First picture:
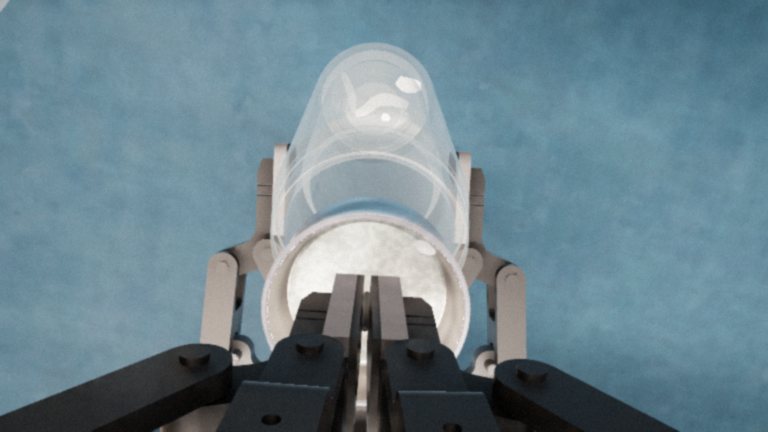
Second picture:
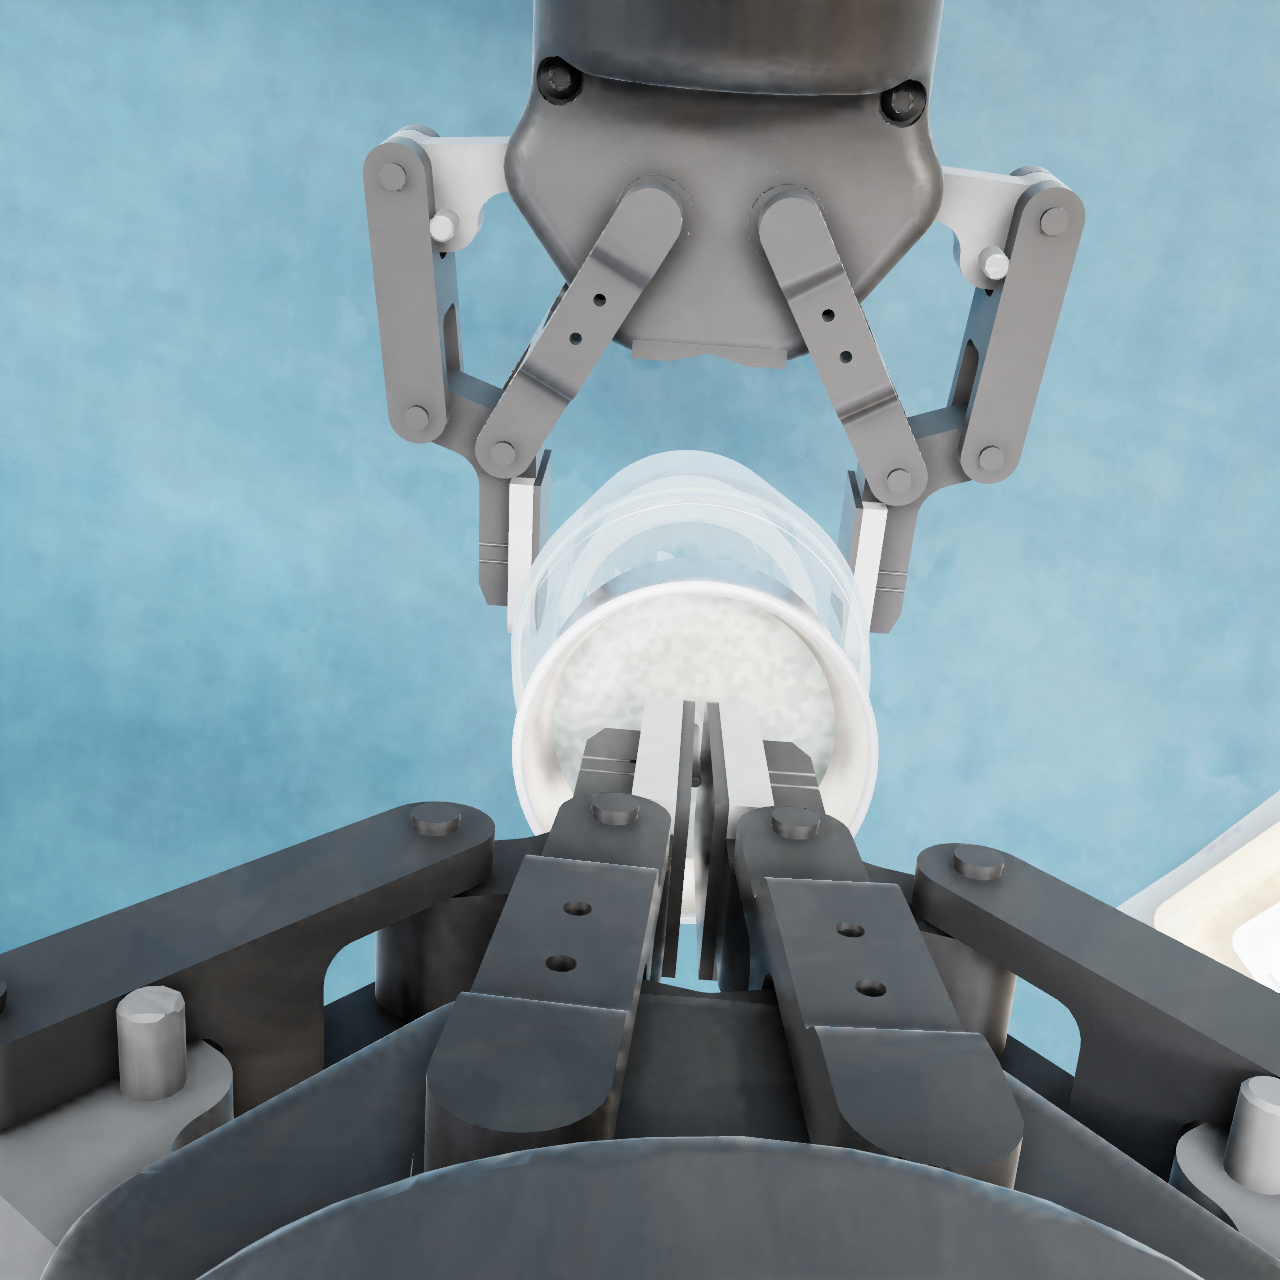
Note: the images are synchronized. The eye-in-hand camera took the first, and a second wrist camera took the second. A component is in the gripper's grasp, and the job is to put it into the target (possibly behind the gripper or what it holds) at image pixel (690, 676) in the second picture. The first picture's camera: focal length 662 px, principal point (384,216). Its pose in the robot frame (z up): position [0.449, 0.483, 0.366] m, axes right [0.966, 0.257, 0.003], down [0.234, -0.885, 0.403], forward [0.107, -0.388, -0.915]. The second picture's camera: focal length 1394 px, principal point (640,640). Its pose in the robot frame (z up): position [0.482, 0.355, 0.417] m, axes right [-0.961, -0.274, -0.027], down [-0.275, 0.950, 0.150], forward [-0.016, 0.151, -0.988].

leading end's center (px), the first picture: (367,281)
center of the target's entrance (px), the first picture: (369,241)
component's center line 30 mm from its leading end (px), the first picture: (364,328)
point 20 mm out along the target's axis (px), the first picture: (368,272)
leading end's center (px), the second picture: (693,707)
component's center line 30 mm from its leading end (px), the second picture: (695,782)
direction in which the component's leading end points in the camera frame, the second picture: [0.03, -0.29, 0.96]
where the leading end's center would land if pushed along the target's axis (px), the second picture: (691,678)
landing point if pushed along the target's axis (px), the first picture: (369,240)

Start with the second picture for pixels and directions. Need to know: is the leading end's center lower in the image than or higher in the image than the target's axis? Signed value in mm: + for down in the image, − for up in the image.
0.3

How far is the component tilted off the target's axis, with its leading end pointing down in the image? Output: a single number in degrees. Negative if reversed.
-8

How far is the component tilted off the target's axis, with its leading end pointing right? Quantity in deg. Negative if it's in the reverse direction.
0

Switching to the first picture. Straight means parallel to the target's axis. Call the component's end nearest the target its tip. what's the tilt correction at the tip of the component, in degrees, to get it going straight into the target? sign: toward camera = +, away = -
+8°

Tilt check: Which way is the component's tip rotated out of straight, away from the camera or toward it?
The tip is rotated 8° away from the camera.
